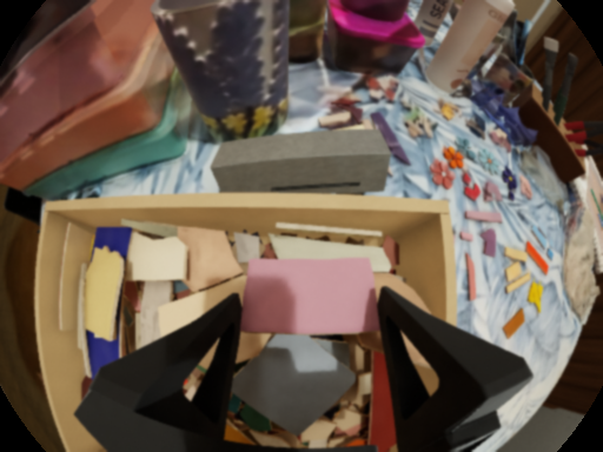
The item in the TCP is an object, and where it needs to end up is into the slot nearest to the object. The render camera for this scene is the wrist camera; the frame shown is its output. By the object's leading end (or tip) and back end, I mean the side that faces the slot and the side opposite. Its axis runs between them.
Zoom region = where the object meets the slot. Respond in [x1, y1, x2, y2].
[180, 150, 450, 420]
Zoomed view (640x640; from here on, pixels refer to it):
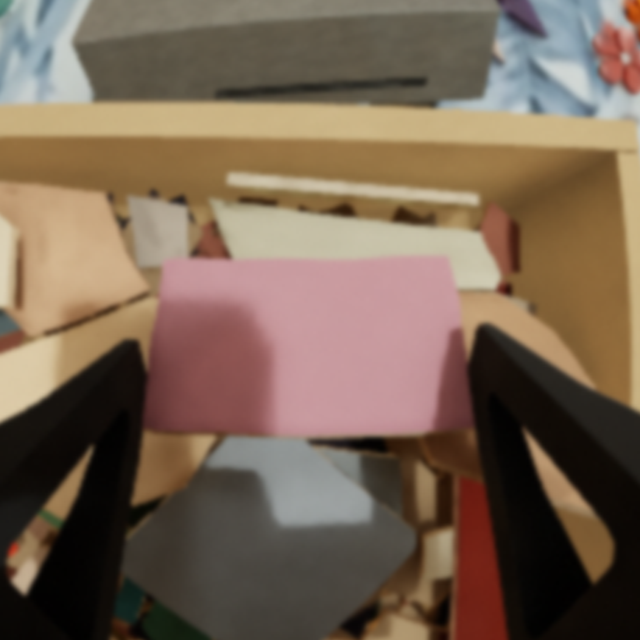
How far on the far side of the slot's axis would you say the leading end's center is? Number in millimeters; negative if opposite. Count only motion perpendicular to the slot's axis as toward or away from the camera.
-7.5
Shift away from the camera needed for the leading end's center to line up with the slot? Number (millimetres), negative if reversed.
7.5
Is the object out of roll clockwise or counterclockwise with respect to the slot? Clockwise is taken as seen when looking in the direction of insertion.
Clockwise
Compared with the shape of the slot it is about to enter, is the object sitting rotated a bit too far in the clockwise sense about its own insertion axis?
Yes
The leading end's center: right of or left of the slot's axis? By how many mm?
4.8 mm left
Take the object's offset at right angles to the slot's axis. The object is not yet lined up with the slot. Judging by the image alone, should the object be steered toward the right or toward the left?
Toward the right
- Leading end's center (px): [305, 260]
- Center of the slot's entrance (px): [319, 87]
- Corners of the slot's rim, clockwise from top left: [212, 90], [426, 77], [425, 86], [214, 99]
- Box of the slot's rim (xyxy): [212, 77, 426, 99]
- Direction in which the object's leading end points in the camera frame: [0.01, -0.79, 0.61]
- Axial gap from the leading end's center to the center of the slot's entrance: 69.2 mm
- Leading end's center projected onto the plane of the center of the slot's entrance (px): [304, 70]
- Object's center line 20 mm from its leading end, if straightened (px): [306, 338]
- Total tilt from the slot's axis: 1.1°
